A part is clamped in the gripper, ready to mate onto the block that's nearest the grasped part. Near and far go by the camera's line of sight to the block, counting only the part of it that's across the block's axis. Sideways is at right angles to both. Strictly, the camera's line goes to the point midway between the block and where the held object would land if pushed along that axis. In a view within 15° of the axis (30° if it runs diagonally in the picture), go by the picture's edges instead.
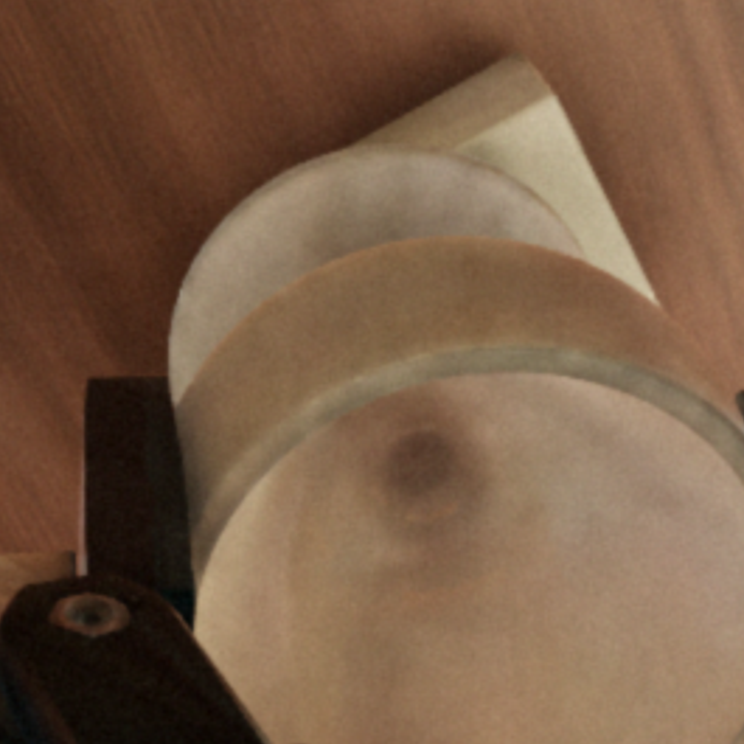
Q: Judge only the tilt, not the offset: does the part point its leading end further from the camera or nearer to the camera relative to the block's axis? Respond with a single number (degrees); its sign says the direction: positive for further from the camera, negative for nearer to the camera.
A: 4
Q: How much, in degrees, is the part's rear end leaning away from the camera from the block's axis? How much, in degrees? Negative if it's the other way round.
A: -4
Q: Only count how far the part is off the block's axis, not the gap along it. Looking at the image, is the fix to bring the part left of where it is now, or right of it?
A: The fix is to bring it right.
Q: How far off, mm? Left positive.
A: 10.9 mm
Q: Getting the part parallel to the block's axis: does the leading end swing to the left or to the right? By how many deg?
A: Left, 1 degree
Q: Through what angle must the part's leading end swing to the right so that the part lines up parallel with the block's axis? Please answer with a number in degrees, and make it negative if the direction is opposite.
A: -1
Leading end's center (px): [380, 345]
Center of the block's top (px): [480, 290]
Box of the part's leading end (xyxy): [168, 139, 595, 533]
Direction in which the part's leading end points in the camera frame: [0.04, -0.45, 0.89]
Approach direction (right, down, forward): [-0.01, -0.49, 0.87]
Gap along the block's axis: 3.6 mm
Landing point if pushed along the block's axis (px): [374, 330]
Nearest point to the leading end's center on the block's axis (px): [488, 305]
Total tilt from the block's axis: 4 degrees
